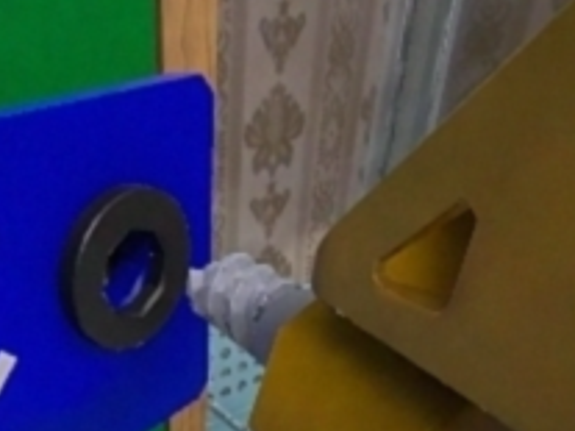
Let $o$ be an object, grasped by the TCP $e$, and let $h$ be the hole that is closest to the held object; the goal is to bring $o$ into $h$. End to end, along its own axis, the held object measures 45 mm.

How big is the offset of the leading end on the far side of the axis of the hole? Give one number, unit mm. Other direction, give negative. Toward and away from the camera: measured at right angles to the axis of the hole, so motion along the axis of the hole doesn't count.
5.5
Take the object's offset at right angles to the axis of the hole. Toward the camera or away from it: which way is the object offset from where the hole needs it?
Away
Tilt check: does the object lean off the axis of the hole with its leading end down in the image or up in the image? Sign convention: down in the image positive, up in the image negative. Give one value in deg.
-9.6
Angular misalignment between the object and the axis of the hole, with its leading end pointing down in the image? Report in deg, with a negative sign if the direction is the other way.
-9.6
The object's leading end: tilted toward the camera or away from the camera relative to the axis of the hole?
Away
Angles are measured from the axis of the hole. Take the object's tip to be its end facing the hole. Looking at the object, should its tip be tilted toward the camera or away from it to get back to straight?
toward
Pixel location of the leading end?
(214,281)
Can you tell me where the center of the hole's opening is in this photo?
(138,273)
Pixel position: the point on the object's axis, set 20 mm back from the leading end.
(305,340)
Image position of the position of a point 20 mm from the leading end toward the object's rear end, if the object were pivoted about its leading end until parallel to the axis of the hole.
(350,323)
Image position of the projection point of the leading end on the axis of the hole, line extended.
(187,290)
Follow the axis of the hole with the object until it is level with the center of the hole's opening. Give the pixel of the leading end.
(165,265)
